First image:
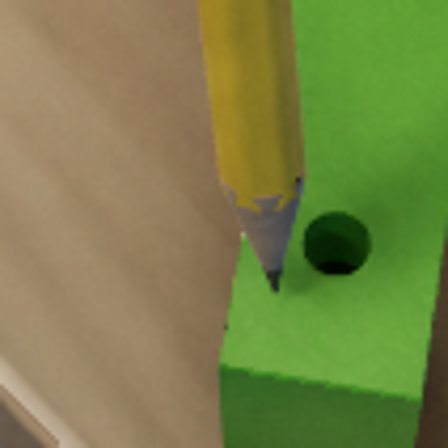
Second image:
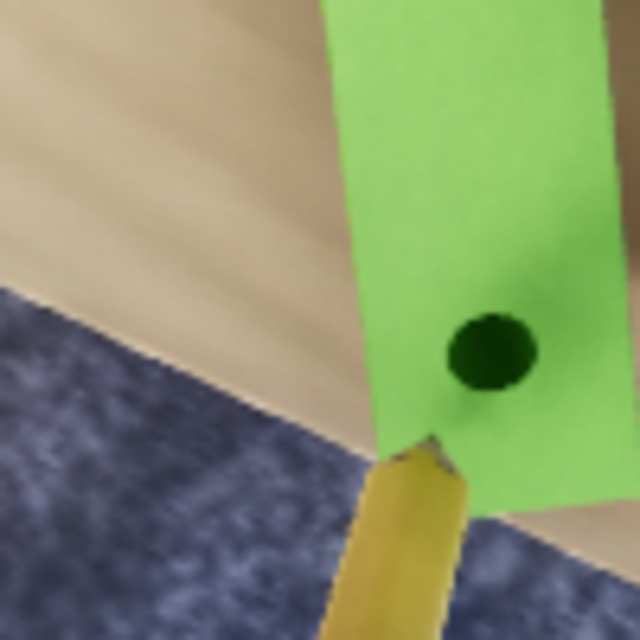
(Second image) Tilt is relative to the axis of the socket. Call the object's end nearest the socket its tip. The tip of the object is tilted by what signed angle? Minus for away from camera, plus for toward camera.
-16.6°
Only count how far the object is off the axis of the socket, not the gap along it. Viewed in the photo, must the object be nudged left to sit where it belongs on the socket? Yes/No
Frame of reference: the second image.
No
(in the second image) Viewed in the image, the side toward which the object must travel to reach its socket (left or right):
Right
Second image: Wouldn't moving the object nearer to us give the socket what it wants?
Yes
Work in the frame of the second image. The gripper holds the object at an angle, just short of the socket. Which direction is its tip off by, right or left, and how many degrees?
Right, 5.9 degrees
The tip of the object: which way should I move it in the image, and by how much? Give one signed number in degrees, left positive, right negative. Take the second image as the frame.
5.9°
